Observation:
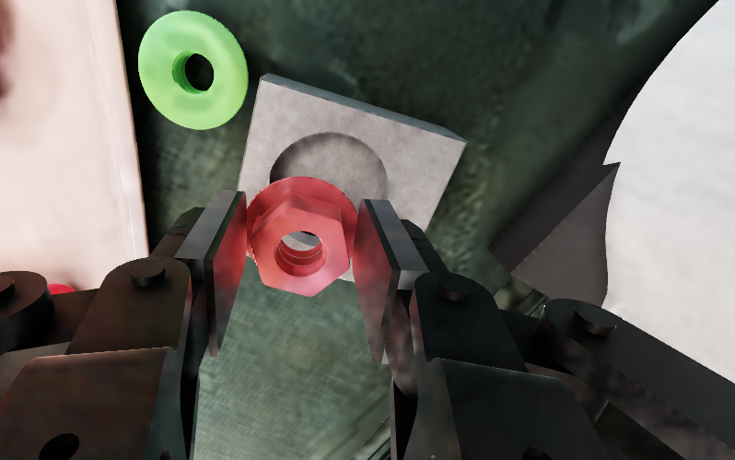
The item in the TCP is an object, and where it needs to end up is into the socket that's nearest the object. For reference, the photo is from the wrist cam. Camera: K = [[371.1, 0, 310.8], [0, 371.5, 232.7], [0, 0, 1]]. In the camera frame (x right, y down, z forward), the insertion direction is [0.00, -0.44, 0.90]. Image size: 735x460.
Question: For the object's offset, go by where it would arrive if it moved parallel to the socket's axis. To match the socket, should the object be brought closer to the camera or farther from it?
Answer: Closer
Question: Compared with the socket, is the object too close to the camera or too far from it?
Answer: Too far
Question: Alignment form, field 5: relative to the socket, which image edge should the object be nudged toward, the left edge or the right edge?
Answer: Right edge
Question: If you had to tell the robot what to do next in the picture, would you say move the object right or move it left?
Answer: I'd say move it right.
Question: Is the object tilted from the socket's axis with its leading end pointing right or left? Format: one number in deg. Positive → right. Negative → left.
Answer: -1
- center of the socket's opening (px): (327, 194)
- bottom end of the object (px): (301, 232)
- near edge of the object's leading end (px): (298, 175)
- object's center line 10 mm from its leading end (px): (300, 248)
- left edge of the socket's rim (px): (266, 195)
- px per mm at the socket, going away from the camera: 2.9
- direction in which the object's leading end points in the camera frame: [-0.01, -0.43, 0.90]
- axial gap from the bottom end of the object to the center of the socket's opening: 17.6 mm
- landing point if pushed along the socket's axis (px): (302, 208)
